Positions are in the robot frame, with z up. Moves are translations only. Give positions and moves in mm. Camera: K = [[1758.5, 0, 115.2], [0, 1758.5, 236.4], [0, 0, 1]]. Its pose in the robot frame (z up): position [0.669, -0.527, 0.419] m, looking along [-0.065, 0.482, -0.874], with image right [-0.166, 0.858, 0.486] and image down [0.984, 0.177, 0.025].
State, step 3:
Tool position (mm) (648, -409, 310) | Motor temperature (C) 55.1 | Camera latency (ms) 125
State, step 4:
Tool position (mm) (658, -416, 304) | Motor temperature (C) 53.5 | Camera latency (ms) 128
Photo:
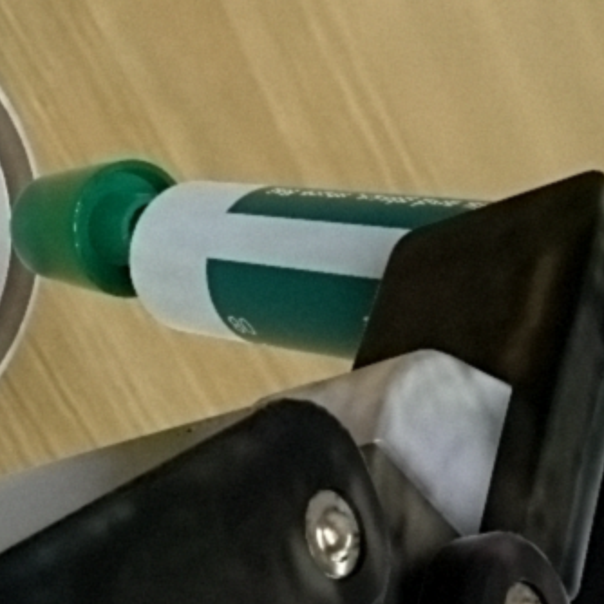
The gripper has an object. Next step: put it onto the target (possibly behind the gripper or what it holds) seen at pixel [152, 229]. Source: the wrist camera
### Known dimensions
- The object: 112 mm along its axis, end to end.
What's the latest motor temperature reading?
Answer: 53.5 C
